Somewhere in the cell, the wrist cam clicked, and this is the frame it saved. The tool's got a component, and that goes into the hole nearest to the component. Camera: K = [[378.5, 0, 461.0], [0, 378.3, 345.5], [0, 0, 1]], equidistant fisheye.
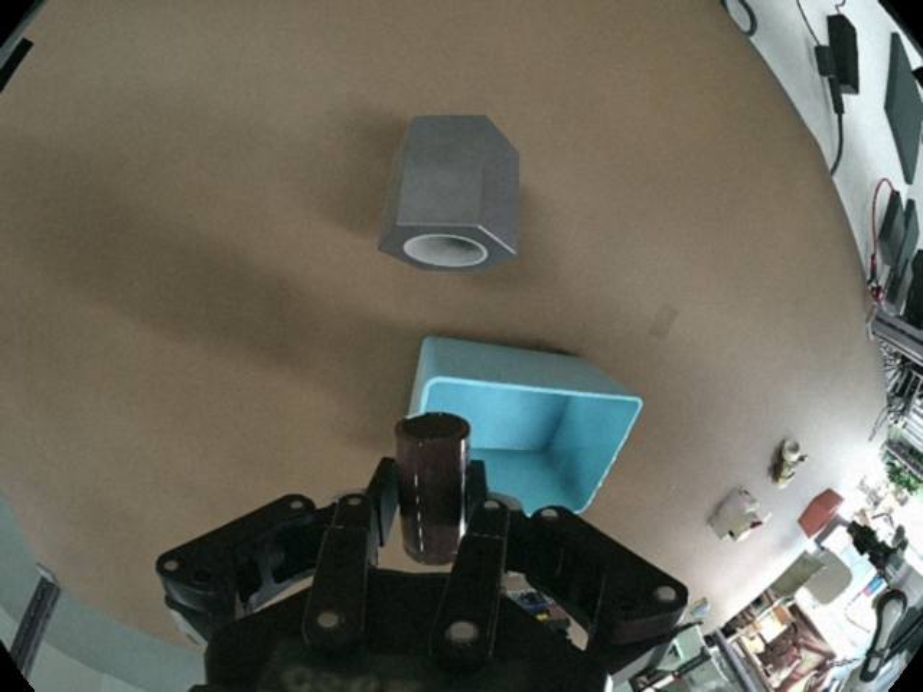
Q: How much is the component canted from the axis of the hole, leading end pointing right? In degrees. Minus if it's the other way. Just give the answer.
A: -5

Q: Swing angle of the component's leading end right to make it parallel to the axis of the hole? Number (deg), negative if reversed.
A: 5

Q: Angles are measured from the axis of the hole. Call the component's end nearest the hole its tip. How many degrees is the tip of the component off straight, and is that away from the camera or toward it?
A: 20°, toward the camera

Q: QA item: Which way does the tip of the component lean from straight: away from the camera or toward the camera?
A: The tip leans 20° toward the camera.

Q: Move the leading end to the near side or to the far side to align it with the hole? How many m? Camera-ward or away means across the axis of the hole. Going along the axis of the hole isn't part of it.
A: 0.005 m to the far side

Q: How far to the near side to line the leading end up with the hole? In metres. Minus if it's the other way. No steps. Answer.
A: -0.005

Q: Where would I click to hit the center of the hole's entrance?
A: [445, 251]

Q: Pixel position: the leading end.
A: [432, 425]

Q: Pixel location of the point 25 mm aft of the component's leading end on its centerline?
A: [433, 481]

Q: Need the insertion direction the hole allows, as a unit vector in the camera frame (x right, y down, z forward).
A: [0.07, -0.99, 0.13]

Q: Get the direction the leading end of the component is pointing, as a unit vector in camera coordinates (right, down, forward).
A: [0.01, -0.98, -0.22]

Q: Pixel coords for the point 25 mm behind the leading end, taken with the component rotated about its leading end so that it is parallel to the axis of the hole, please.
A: [427, 489]

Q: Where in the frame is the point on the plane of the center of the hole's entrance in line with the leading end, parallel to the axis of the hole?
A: [446, 247]
